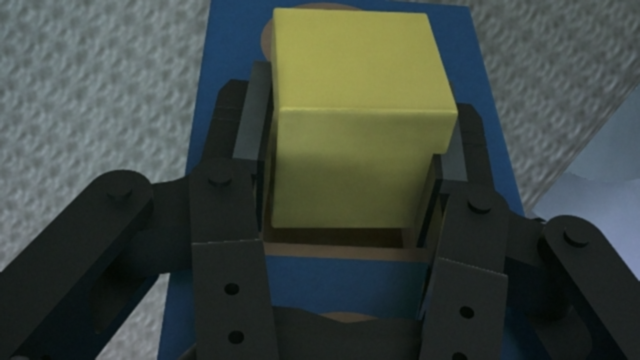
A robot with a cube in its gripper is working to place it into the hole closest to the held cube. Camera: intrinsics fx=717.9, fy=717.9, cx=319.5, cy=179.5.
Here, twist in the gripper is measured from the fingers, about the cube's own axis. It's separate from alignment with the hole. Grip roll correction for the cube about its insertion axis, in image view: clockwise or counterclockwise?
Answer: clockwise
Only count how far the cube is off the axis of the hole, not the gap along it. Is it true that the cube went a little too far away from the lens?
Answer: Yes
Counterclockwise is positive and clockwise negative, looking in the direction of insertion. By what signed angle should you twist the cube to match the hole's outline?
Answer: -3°
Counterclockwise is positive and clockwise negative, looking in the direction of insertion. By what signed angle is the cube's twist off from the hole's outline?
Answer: +3°
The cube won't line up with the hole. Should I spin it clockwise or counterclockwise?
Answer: Spin it 3° clockwise.
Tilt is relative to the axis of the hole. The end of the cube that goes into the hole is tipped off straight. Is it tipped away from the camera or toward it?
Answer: toward
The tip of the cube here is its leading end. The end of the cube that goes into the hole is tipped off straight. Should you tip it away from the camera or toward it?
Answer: away
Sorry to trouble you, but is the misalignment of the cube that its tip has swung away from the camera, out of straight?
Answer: No
